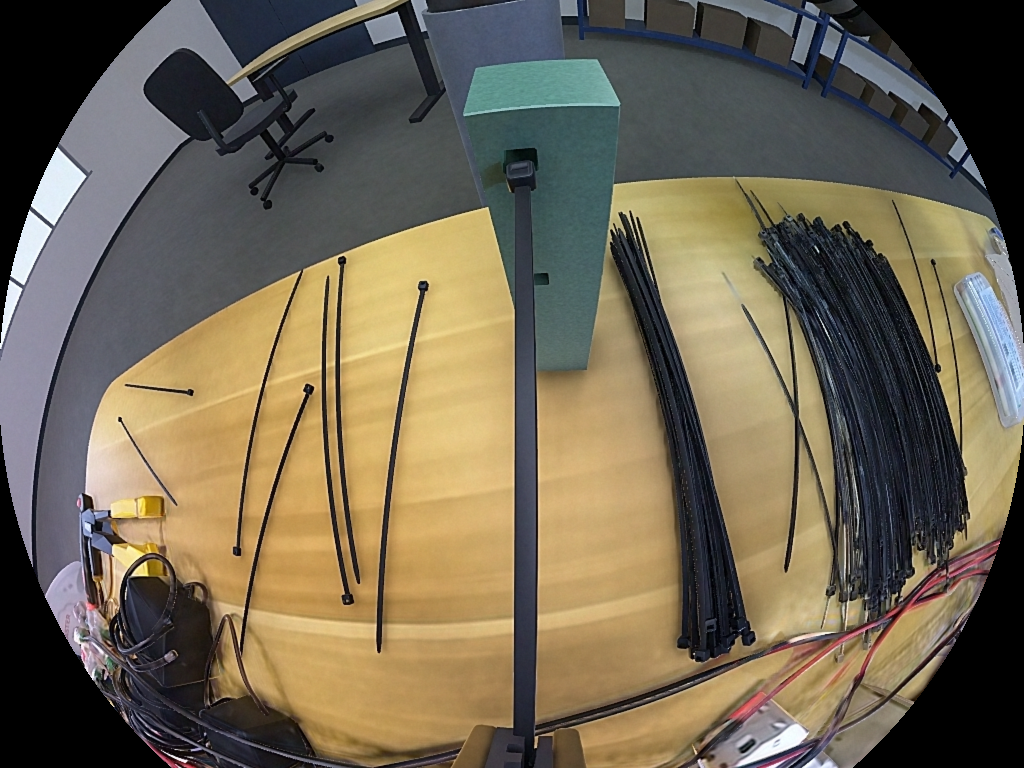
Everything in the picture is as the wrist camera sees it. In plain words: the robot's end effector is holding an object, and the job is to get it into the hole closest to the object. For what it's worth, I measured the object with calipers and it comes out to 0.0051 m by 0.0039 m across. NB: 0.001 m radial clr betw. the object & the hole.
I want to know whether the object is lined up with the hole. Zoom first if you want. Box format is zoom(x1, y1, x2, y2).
zoom(440, 110, 590, 260)
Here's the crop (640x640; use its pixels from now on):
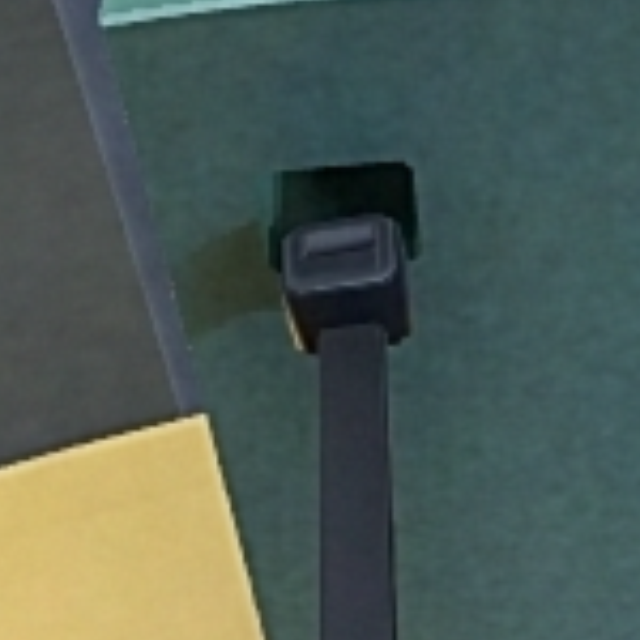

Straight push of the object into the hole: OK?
No. Twist the object 5° clockwise, as seen from its back end. Then push it straight in.

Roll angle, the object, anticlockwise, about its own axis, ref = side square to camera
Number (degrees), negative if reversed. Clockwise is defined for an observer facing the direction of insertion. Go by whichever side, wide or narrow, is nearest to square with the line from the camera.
11
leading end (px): (347,248)
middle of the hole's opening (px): (338,217)
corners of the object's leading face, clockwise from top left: (280,225), (396,206), (411,272), (300,289)
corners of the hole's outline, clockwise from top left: (250,174), (411,160), (422,260), (270,273)
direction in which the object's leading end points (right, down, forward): [0.00, -0.95, 0.31]
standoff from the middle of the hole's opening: 2 mm
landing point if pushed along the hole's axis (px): (346,218)
